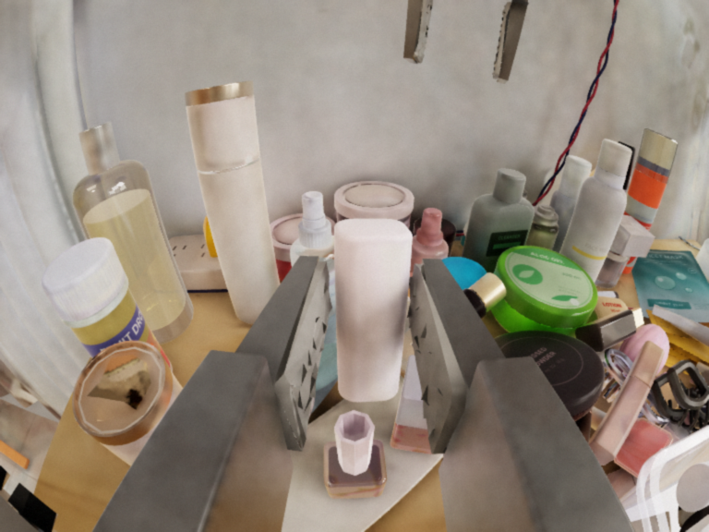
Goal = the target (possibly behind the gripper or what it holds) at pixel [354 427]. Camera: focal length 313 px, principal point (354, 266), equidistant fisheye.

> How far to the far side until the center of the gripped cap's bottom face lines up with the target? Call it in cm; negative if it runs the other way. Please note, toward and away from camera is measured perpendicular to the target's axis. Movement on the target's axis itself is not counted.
0.03
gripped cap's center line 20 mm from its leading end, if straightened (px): (369, 334)
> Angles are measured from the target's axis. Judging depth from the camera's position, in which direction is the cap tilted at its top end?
Away from the camera's position
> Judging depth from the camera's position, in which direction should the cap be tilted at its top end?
Toward the camera's position
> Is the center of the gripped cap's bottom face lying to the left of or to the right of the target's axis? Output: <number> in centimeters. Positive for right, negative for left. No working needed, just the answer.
0.37
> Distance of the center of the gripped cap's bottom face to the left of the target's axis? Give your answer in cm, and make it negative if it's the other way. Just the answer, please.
-0.37
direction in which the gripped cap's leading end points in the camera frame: [0.00, 0.93, 0.37]
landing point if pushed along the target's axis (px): (364, 428)
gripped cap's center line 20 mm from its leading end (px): (369, 321)
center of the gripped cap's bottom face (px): (367, 381)
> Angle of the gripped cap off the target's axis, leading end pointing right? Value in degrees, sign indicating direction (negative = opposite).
0
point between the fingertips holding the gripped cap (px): (369, 290)
